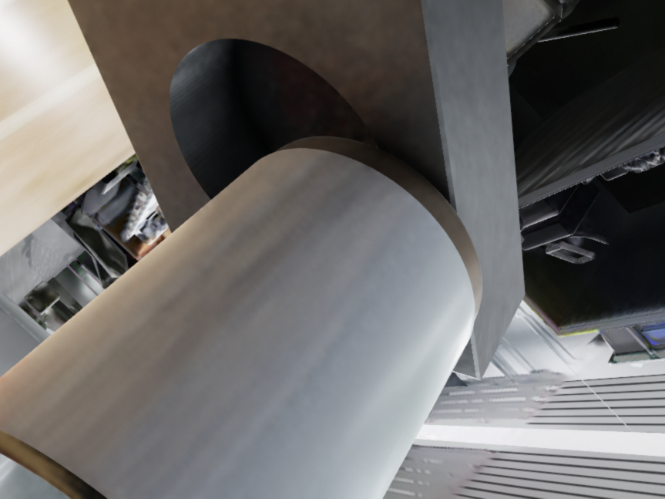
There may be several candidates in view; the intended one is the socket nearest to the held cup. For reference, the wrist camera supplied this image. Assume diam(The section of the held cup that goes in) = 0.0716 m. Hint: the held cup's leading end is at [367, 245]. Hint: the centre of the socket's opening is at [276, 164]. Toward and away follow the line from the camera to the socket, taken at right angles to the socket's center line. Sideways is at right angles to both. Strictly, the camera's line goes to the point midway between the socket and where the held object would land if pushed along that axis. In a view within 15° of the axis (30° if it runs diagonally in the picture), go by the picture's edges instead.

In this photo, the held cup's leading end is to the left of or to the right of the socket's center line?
right
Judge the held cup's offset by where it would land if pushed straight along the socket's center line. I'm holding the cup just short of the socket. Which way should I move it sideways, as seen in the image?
Left.
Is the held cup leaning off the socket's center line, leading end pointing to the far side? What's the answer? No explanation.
yes
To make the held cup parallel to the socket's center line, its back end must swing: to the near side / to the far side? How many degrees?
far side, 2°
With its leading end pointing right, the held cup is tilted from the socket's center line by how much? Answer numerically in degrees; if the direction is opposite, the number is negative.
1
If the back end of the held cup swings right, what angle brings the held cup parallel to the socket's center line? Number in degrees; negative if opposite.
1
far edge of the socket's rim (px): [232, 223]
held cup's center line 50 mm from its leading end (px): [254, 383]
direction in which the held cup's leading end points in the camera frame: [0.47, -0.56, 0.69]
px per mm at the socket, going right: 3.8
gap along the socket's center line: 2 mm
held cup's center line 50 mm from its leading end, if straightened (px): [254, 387]
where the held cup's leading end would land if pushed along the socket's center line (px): [370, 241]
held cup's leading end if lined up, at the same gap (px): [272, 168]
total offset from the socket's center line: 32 mm
